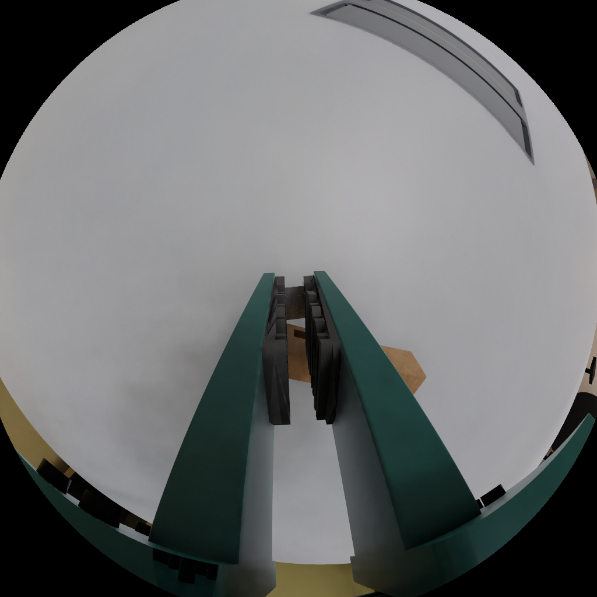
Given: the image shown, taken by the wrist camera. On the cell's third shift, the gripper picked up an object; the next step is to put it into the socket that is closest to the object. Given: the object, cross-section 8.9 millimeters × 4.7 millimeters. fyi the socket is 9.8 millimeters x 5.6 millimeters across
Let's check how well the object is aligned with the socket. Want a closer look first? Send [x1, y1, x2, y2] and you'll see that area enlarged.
[230, 250, 330, 350]
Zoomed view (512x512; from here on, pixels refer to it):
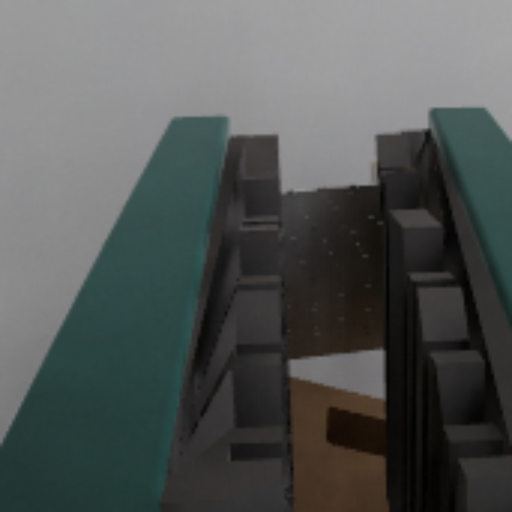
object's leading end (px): [327, 340]
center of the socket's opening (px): [385, 438]
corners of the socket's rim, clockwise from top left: [328, 406], [440, 433], [443, 470], [326, 443]
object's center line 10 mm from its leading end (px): [323, 221]
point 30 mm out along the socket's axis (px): [503, 96]
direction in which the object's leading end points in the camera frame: [0.02, 0.91, 0.42]
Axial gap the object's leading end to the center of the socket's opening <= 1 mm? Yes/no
no
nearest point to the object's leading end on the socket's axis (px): [413, 357]
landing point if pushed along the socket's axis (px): [301, 422]
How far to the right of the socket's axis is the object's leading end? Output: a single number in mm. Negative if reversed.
-6.8
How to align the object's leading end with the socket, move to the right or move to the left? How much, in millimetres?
6.8 mm right
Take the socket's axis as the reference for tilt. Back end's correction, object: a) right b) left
a
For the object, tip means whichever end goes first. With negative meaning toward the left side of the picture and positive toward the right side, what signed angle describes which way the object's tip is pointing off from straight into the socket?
+16°
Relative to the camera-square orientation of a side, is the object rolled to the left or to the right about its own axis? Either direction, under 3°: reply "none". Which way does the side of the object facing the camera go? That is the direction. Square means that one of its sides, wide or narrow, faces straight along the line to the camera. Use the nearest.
right
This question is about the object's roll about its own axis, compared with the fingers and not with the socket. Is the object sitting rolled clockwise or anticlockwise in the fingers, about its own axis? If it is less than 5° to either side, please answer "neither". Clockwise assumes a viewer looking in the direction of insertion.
anticlockwise
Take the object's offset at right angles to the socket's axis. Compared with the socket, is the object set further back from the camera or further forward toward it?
Further forward
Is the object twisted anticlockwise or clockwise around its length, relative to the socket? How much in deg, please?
12° anticlockwise
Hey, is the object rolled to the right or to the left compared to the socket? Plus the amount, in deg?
12° right
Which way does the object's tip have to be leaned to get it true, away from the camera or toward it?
Toward
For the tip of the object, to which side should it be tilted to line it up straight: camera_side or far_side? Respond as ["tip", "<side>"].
["tip", "camera_side"]
